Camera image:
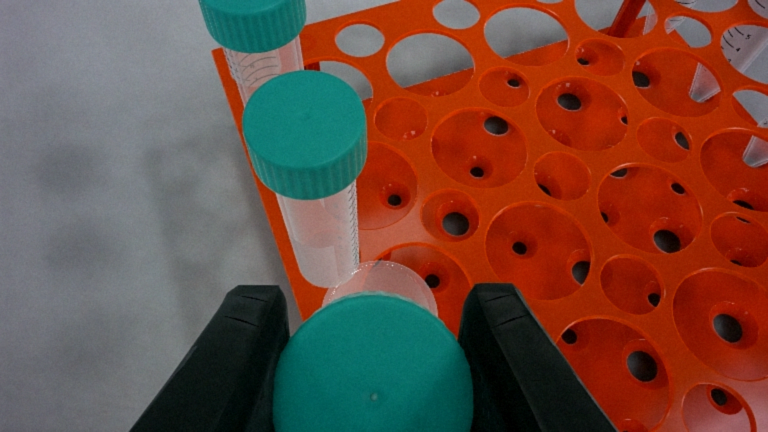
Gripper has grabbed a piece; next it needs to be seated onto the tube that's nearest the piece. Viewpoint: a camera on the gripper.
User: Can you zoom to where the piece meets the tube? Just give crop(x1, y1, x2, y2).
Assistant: crop(200, 172, 460, 432)
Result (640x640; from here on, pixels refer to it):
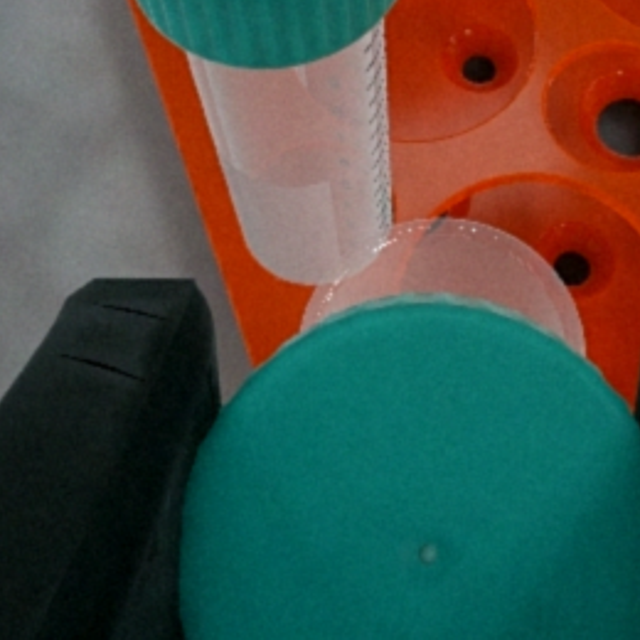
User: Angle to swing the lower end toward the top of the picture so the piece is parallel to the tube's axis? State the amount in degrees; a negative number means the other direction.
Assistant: -20.7
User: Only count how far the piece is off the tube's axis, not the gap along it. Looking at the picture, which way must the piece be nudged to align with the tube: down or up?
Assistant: Up
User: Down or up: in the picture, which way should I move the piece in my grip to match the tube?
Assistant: up
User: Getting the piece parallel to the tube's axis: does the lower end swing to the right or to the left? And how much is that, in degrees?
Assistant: left, 0.6 degrees
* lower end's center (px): (427, 513)
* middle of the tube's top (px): (441, 351)
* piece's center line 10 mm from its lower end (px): (425, 556)
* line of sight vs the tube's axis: 17.4 degrees
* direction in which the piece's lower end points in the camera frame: [-0.01, 0.12, 0.99]
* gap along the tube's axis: 7.6 mm
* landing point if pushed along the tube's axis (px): (426, 541)
